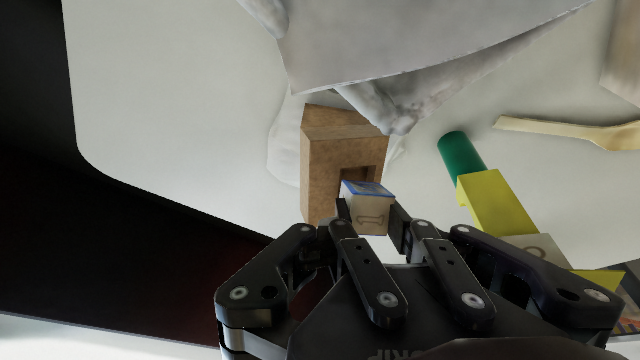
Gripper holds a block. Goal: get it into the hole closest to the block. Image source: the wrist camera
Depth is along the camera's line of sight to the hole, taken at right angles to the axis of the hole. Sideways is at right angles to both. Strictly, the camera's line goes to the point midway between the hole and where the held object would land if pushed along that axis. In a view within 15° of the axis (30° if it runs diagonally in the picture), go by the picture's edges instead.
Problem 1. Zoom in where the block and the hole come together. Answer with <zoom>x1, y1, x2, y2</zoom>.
<zoom>290, 130, 410, 250</zoom>
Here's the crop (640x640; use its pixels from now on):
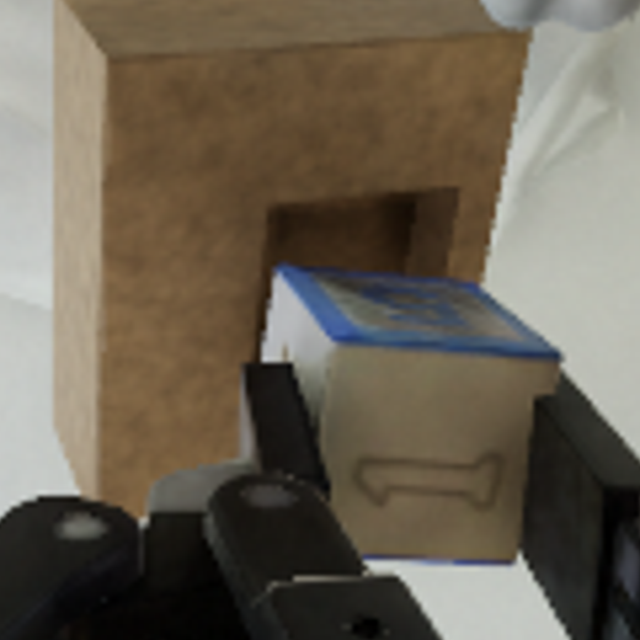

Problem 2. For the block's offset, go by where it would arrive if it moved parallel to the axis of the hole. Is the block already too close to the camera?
No

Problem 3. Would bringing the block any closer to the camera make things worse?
No

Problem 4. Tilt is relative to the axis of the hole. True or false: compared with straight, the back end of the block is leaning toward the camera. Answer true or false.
true

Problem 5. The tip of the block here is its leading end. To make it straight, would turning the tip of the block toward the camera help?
Yes

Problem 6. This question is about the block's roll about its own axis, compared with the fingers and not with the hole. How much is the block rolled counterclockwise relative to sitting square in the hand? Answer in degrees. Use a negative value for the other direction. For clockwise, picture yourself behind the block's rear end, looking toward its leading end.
-7

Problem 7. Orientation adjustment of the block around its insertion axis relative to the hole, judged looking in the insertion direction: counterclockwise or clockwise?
counterclockwise
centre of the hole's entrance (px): [354, 287]
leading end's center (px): [358, 368]
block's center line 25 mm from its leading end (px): [415, 440]
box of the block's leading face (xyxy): [243, 262, 475, 468]
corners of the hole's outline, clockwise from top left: [267, 205], [462, 185], [430, 358], [250, 385]
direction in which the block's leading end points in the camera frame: [-0.14, -0.29, 0.95]
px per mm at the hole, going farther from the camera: 5.0
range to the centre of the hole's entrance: 19.7 cm
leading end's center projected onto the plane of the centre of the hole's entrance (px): [323, 323]
